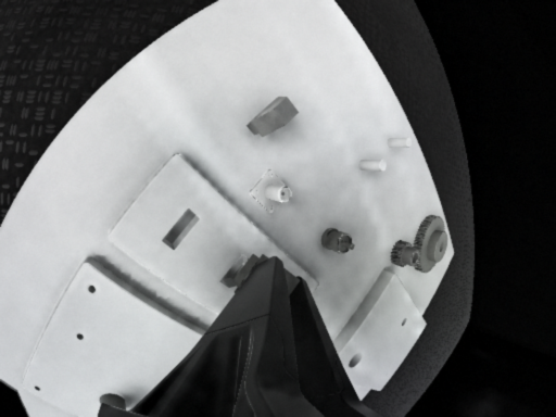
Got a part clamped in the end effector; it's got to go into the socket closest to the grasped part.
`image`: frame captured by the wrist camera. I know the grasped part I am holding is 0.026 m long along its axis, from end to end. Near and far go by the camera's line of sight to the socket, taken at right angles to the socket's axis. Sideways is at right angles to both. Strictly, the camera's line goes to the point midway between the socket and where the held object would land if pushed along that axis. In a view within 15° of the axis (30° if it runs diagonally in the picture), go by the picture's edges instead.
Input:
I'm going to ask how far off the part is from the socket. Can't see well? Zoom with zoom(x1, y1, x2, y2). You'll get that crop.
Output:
zoom(190, 210, 300, 320)
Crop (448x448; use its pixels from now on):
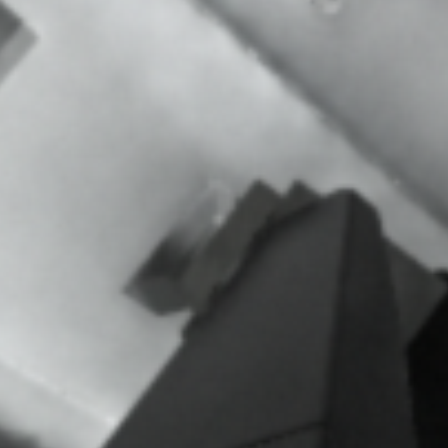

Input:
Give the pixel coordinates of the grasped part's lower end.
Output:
(238, 251)

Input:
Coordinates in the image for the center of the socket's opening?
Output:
(195, 255)

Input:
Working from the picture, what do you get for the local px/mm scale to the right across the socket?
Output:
7.7

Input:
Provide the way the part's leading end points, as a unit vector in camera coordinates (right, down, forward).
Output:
[-0.50, -0.13, 0.86]

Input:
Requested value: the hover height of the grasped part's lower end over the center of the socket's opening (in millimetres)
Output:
11.6 mm

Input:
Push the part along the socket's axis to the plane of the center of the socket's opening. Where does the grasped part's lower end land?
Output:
(202, 218)

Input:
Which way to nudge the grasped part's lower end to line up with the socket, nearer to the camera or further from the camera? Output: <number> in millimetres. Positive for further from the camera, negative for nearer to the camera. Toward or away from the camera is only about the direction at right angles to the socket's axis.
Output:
3.1

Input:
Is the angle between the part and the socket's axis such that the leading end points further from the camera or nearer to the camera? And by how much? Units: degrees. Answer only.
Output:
0°

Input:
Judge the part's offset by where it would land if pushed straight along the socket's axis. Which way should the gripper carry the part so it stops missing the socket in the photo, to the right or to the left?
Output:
It should carry it to the left.
